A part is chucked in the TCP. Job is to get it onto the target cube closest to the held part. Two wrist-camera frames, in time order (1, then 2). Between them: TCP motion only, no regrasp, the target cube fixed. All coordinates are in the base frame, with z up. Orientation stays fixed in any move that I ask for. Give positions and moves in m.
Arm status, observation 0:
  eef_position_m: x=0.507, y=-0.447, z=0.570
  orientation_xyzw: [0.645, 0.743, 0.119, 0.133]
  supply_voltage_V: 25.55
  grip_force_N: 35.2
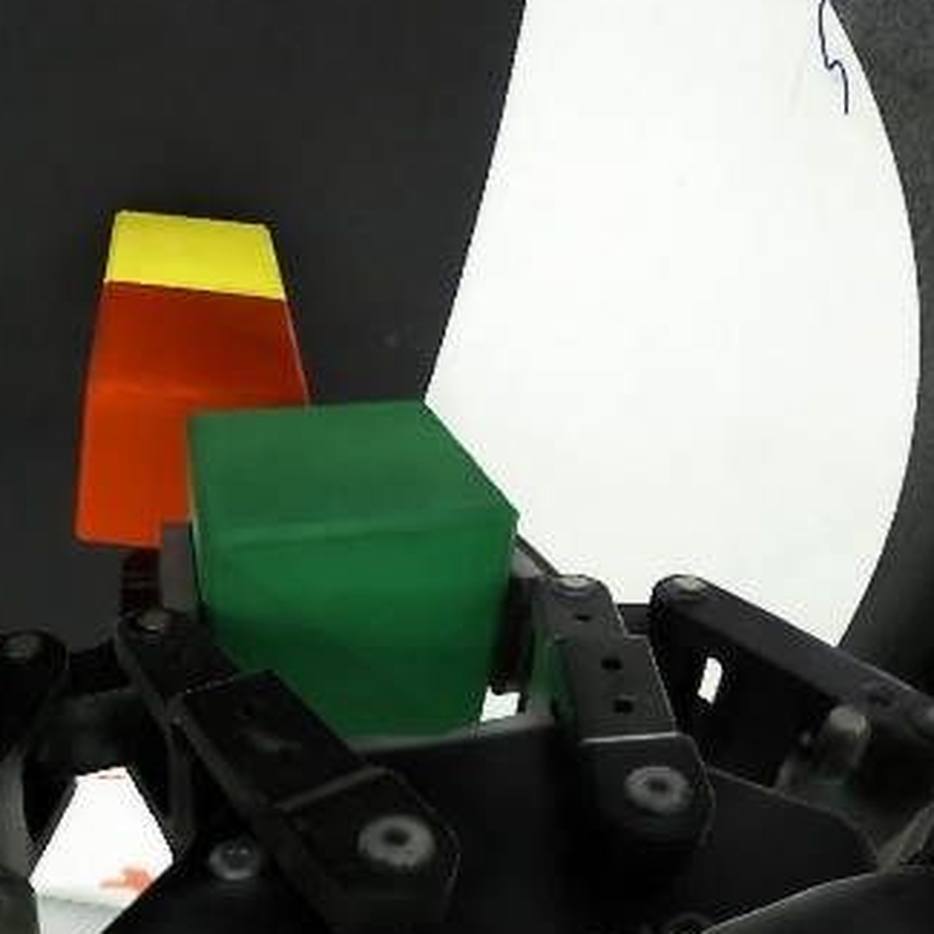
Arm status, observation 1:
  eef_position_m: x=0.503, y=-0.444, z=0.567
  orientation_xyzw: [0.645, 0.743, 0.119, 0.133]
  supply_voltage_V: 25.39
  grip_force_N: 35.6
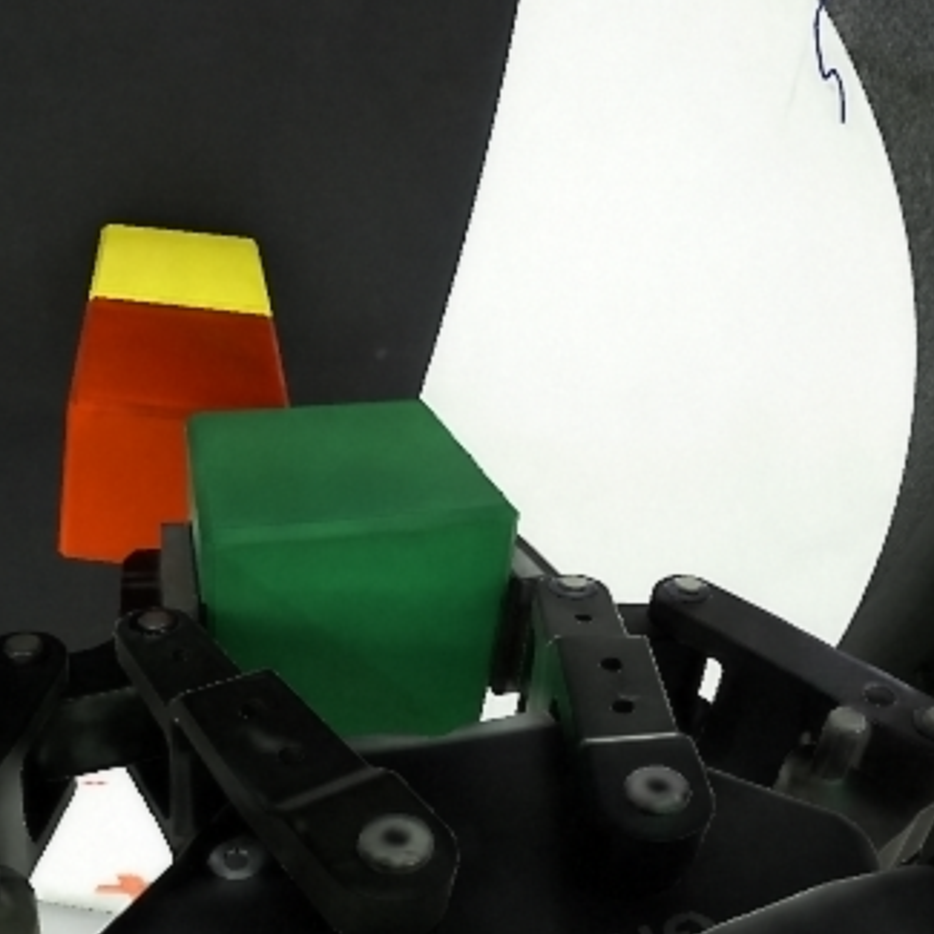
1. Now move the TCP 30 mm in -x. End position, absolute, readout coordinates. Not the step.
x=0.473, y=-0.444, z=0.567
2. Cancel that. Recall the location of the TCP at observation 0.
x=0.507, y=-0.447, z=0.570
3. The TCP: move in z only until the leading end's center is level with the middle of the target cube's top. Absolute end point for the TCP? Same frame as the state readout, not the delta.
x=0.503, y=-0.444, z=0.550
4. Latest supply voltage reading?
25.39 V
